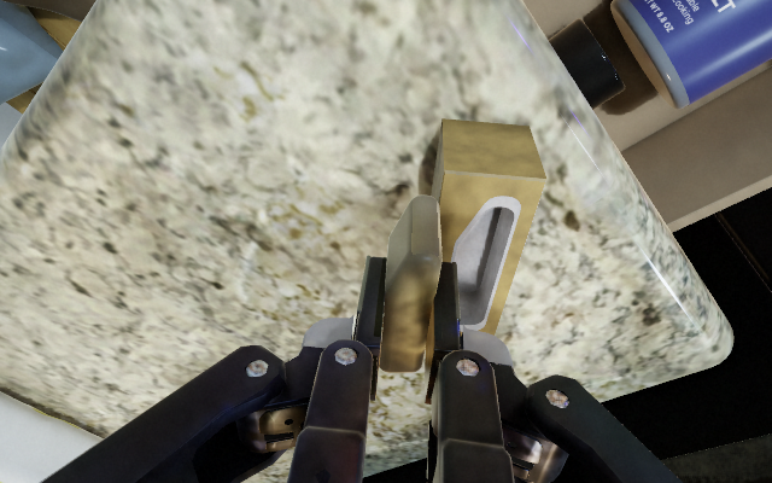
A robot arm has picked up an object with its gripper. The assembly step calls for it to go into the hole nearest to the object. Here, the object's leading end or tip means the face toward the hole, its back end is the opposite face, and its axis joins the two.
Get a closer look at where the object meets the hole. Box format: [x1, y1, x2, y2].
[270, 120, 600, 450]
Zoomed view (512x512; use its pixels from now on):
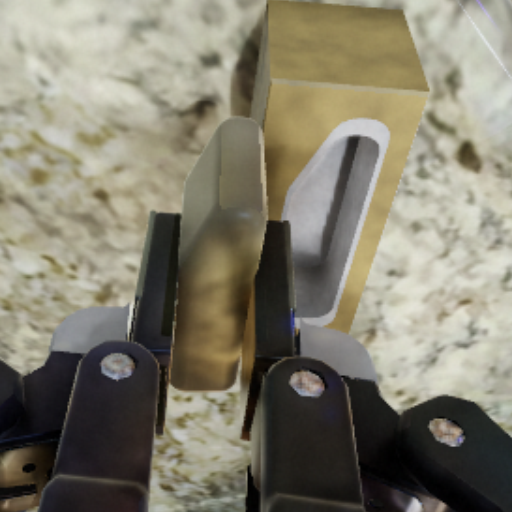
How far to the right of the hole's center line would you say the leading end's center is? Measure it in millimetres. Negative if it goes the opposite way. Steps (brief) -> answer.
Leading end at [213, 215], hole at [316, 237]
Gap along the axis ≈ 1.9 mm
Pushed straight in, it lands at [213, 209]
Its miss has a component of 102.1 px to the left
Scale that way ≈ 4.72 px/mm
Offset = 102.1 / 4.72 = 21.6 mm
Answer: -21.6
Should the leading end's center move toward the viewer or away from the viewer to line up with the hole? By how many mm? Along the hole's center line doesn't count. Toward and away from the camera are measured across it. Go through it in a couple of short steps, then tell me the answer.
Leading end at [213, 215], hole at [316, 237]
Gap along the axis ≈ 1.9 mm
Pushed straight in, it lands at [213, 209]
Its miss has a component of 30.0 px toward the viewer
Scale that way ≈ 3.38 px/mm
Offset = 30.0 / 3.38 = 8.9 mm
Answer: 8.9 mm away
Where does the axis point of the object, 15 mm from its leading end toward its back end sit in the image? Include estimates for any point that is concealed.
[210, 268]
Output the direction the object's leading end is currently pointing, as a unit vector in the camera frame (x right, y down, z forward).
[0.07, -0.66, 0.74]
